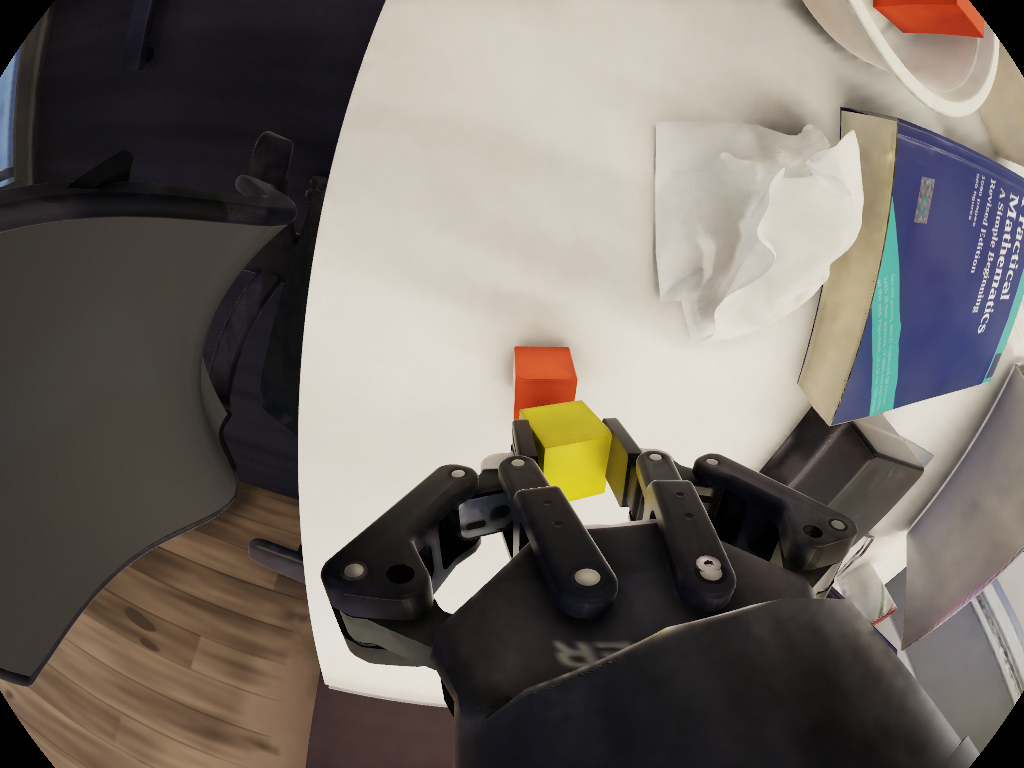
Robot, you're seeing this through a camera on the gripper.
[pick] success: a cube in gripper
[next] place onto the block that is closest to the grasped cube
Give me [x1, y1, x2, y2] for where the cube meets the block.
[460, 370, 660, 570]
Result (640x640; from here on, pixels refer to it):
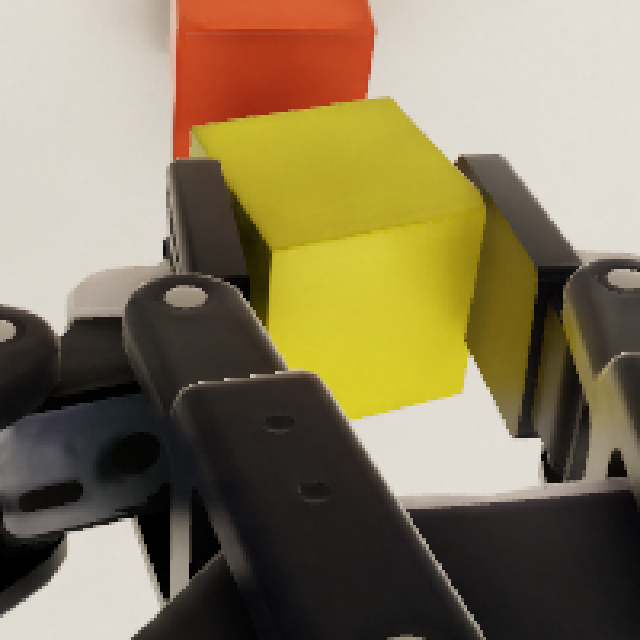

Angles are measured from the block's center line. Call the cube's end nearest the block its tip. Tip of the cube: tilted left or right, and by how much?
Left by 17°

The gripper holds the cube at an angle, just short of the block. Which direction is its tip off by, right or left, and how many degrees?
Left, 17 degrees

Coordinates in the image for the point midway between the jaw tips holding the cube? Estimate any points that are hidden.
(333, 217)

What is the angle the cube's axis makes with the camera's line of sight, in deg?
40

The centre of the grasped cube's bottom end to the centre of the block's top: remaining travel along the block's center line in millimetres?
21.3 mm

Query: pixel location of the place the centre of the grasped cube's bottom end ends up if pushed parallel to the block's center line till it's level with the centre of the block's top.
(272, 108)

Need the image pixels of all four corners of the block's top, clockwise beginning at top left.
(177, 27), (379, 28), (357, 178), (171, 180)

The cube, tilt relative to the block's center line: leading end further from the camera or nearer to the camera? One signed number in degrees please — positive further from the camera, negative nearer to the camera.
+7

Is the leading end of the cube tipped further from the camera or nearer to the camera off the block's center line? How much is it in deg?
7° further

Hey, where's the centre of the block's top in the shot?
(272, 107)

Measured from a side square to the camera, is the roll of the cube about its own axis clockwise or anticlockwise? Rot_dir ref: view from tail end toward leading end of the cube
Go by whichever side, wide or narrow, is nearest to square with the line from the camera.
clockwise

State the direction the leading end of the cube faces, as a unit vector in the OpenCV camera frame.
[-0.29, -0.43, 0.86]

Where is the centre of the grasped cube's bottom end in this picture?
(287, 203)

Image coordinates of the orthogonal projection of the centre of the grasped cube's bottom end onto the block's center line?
(286, 202)
